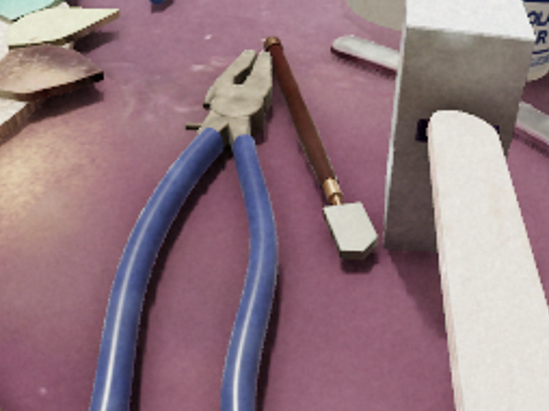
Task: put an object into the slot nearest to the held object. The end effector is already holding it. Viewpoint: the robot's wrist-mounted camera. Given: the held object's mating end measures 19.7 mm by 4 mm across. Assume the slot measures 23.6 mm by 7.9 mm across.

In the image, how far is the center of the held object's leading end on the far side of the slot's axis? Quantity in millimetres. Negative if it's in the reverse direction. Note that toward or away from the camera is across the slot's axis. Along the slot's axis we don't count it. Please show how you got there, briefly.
Leading end at (460, 117), slot at (457, 133)
Gap along the axis ≈ 9.4 mm
Pushed straight in, it lands at (458, 100)
Its miss has a component of 32.9 px towards the camera
Scale that way ≈ 2.72 px/mm
Offset = 32.9 / 2.72 = 12.1 mm
Answer: -12.1
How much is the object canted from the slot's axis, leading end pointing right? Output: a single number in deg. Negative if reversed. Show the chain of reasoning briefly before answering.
Leading end at (460, 117)
50 mm back along its center line: (480, 225)
If it were straight, that would be at (475, 242)
The difference has a component of 6.5 px right
At about 4.53 px/mm, that's 6.5 / 4.53 = 1.4 mm
Its rear end leans asin(1.4 / 50) = 2° that way, so its leading end points left
Answer: -2
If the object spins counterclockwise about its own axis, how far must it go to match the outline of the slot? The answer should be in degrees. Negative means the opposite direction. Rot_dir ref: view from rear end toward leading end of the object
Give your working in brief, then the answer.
Across its leading end, its midline runs from (442, 113) to (477, 122)
Matched to the slot, that would run from (441, 116) to (478, 119)
So it's rolled about 10° clockwise
Answer: 10
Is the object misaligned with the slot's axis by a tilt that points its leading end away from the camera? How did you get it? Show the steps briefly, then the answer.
If it were straight, the object would be seen about 34° from end-on
It's seen about 28° from end-on
Its rear end leans 34 - 28 = 6° towards the camera, so its leading end points away from the camera
Answer: Yes
